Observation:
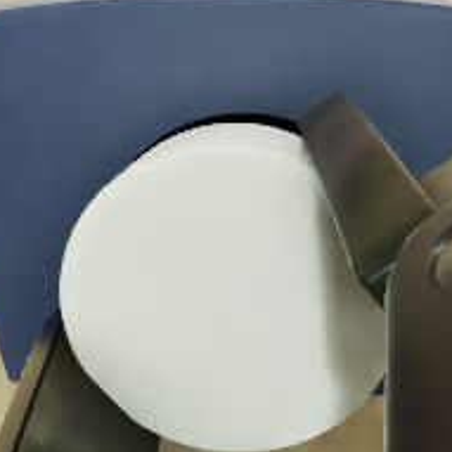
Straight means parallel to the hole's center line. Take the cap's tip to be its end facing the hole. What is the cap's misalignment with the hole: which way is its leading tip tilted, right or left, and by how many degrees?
Right, 4 degrees
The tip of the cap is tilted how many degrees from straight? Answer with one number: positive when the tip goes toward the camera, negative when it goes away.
-9°
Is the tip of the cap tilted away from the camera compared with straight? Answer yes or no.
yes
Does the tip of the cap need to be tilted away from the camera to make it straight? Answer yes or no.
no
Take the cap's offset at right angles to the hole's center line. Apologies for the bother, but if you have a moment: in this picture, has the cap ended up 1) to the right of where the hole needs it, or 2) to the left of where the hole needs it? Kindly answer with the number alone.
2
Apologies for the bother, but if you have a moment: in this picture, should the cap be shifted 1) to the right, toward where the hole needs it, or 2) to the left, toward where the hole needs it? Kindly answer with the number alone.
1
